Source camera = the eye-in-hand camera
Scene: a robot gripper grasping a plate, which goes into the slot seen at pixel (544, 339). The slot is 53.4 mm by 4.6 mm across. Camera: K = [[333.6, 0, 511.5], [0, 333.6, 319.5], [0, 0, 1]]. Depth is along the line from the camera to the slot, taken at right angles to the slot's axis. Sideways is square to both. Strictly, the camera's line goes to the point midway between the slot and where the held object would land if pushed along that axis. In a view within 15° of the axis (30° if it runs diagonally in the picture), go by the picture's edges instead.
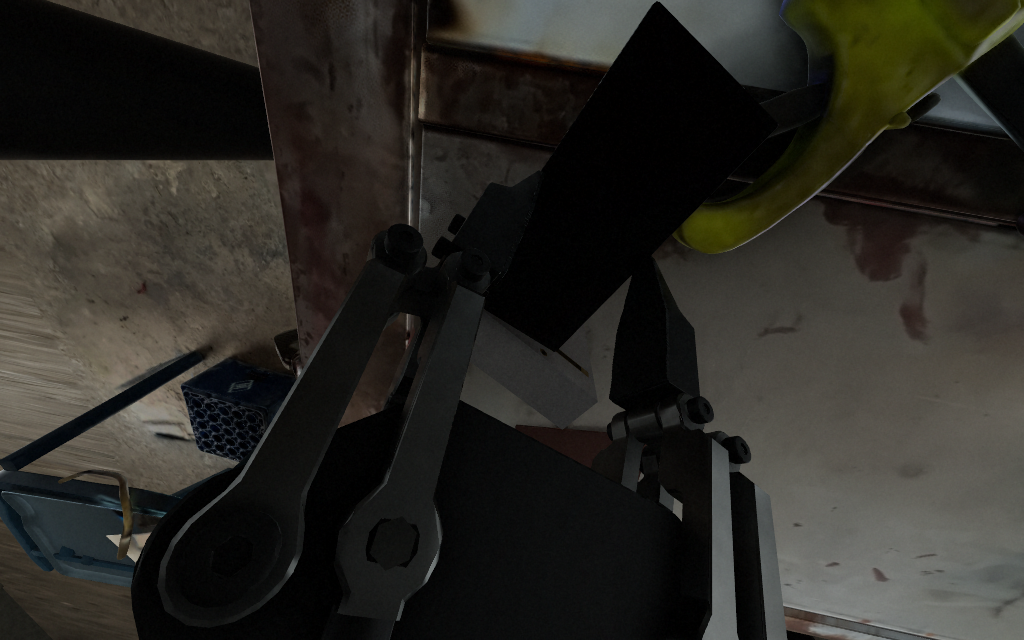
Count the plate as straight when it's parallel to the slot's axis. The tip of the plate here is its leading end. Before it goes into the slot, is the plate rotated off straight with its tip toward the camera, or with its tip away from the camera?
It's rotated with its tip away from the camera.

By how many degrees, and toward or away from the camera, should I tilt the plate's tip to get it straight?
6 degrees, toward the camera.

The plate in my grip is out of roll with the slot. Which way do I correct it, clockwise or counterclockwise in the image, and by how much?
Clockwise, by 6°.

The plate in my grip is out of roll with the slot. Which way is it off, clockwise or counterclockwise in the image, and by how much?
Counterclockwise, by 6°.

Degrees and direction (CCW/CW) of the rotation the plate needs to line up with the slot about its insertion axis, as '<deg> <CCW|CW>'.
6 CW

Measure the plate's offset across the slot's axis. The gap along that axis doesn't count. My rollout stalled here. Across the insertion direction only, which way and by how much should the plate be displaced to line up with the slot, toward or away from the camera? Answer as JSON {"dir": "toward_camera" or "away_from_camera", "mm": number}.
{"dir": "away_from_camera", "mm": 29}

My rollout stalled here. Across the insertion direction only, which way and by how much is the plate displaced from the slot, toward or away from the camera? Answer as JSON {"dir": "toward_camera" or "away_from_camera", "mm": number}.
{"dir": "toward_camera", "mm": 29}

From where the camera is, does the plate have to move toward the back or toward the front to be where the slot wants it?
back

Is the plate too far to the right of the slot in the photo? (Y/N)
N

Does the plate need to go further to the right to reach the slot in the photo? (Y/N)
Y

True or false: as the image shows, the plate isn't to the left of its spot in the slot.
False

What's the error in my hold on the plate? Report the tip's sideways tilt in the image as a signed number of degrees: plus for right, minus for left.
3°

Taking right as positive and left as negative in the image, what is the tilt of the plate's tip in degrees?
3°

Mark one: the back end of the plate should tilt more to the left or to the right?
right
